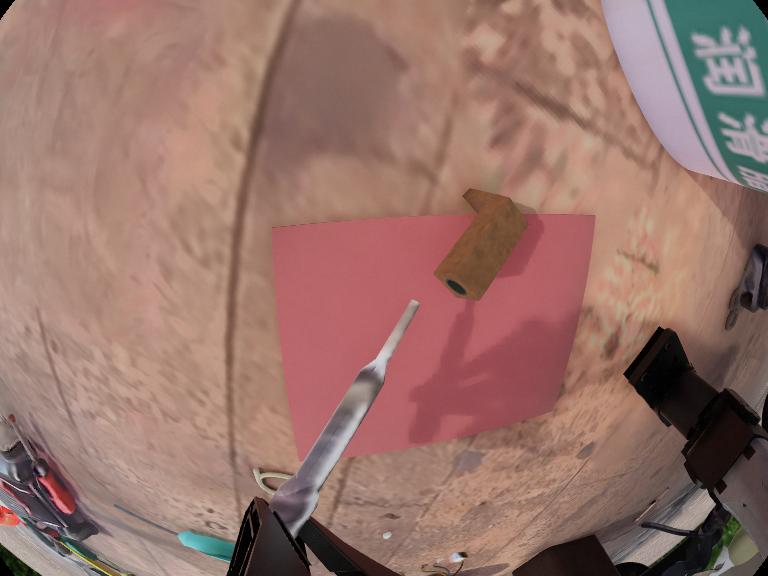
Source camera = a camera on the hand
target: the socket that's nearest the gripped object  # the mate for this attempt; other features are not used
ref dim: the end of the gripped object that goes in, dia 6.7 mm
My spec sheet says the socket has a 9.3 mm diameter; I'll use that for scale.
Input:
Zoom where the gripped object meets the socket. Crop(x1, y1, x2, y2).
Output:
crop(350, 230, 490, 370)
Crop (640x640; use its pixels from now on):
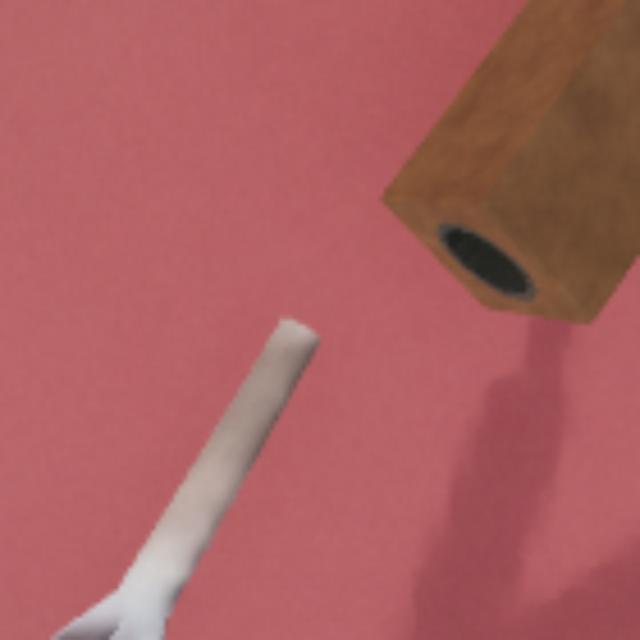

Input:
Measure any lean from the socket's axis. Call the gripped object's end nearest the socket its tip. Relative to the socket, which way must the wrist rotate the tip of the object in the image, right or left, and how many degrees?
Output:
Right, 8 degrees

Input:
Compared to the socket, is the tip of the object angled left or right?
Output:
Left.

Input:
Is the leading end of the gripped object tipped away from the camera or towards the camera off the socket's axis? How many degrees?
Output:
1° towards
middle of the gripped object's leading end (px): (301, 329)
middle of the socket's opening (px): (486, 262)
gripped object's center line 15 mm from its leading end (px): (217, 475)
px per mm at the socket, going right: 10.9
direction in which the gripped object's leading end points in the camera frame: [0.50, -0.84, 0.19]
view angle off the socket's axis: 71°
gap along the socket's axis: 0.0154 m
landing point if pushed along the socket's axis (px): (401, 198)
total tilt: 8°
